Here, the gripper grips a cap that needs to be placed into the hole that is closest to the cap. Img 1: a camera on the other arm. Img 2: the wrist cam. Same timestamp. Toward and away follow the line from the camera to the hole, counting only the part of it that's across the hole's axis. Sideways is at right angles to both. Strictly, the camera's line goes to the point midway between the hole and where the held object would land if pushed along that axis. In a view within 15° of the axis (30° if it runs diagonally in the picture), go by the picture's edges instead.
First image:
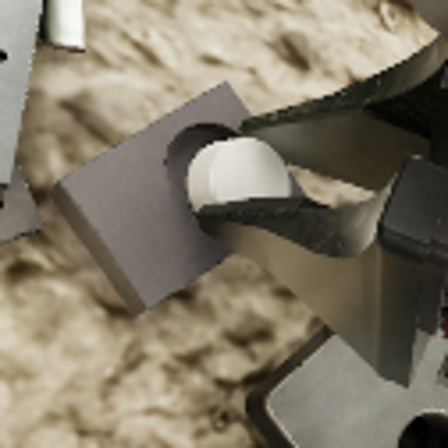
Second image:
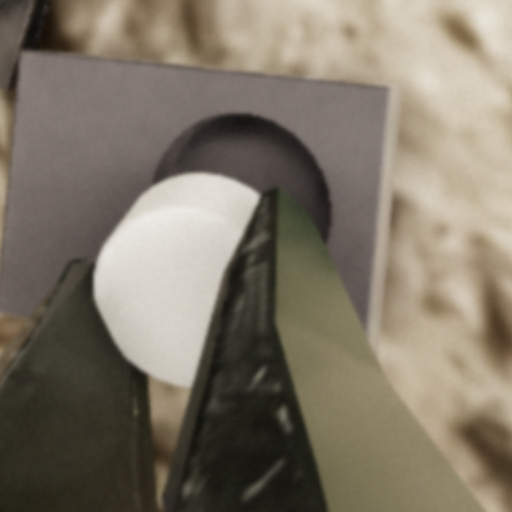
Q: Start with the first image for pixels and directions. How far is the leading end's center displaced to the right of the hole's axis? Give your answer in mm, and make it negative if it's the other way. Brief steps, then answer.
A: Leading end at (225, 187), hole at (213, 168)
Gap along the axis ≈ 5.8 mm
Pushed straight in, it lands at (220, 191)
Its miss has a component of 6.3 px right
Scale that way ≈ 2.9 px/mm
Offset = 6.3 / 2.9 = 2.2 mm
So: 2.2
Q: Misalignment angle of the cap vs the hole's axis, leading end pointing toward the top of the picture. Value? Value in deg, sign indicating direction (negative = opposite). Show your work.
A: Leading end at (225, 187)
10 mm back along its center line: (243, 185)
If it were straight, that would be at (236, 180)
The difference has a component of 3.6 px toward the bottom of the picture
At about 2.99 px/mm, that's 3.6 / 2.99 = 1.2 mm
Its back end leans asin(1.2 / 10) = 7° that way, so its leading end points toward the top of the picture
So: 7
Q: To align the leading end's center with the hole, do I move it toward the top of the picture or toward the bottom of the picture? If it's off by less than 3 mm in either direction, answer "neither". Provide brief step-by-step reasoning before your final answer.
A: Leading end at (225, 187), hole at (213, 168)
Gap along the axis ≈ 5.8 mm
Pushed straight in, it lands at (220, 191)
Its miss has a component of 22.1 px toward the bottom of the picture
Scale that way ≈ 2.86 px/mm
Offset = 22.1 / 2.86 = 7.7 mm
So: up
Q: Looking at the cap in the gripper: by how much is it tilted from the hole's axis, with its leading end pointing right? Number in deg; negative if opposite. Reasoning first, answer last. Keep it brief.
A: Leading end at (225, 187)
10 mm back along its center line: (243, 185)
If it were straight, that would be at (236, 180)
The difference has a component of 7.3 px right
At about 3.0 px/mm, that's 7.3 / 3.0 = 2.4 mm
Its back end leans asin(2.4 / 10) = 14° that way, so its leading end points left
So: -14
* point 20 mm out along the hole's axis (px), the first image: (233, 153)
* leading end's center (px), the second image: (207, 255)
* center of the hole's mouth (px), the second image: (237, 207)
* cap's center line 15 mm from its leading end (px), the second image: (185, 302)
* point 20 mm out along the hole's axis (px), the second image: (198, 228)
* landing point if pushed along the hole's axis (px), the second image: (218, 248)
